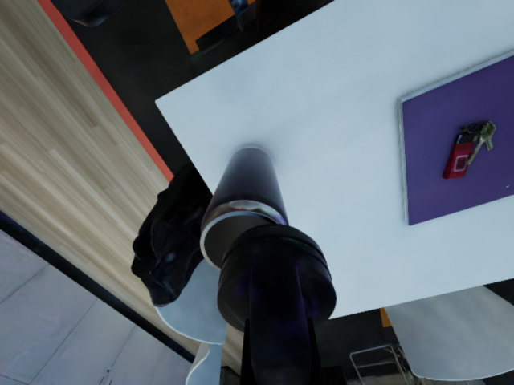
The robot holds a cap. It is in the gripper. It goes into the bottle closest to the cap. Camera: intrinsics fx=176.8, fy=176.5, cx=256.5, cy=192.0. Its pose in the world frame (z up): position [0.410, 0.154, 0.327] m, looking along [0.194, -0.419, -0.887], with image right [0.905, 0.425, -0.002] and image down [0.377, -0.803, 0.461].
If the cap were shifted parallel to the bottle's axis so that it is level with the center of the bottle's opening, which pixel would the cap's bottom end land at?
(271, 246)

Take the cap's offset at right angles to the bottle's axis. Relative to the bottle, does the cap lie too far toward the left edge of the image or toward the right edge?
It lies too far toward the right edge.

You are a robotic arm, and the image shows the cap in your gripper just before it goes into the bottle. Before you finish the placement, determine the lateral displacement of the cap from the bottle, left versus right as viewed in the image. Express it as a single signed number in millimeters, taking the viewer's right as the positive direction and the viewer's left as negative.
+23.4 mm

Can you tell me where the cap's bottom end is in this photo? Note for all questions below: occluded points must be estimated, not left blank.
(272, 258)

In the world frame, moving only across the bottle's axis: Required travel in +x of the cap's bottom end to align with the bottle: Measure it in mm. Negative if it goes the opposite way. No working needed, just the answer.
-20.6

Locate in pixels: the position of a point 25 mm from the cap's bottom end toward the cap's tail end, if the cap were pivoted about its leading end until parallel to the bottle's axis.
(275, 288)

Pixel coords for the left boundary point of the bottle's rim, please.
(204, 248)

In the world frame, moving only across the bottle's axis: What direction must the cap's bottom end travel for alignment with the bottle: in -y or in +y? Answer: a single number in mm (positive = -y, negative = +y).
11.3

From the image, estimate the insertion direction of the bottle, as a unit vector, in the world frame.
[0.00, 0.00, -1.00]

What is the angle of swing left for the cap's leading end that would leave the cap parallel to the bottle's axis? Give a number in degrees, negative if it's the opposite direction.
0.7

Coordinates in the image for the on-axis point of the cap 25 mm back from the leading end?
(274, 287)

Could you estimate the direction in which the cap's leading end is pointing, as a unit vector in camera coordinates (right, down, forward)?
[0.01, -0.44, 0.90]

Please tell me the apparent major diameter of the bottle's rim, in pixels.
80 px

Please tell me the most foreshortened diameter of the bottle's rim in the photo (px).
59 px

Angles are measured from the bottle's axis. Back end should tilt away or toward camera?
away

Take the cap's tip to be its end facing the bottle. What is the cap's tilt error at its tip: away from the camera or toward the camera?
The tip is off by 1.6° away from the camera.

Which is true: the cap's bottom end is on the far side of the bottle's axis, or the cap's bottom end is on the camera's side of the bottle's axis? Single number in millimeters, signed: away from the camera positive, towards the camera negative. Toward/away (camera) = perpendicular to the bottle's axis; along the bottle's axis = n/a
-1.4

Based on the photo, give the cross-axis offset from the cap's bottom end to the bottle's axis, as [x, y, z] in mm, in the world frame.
[-20.6, -11.3, 0.0]

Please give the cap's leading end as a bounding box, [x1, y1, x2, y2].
[229, 223, 315, 287]

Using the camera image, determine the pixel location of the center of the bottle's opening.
(244, 248)
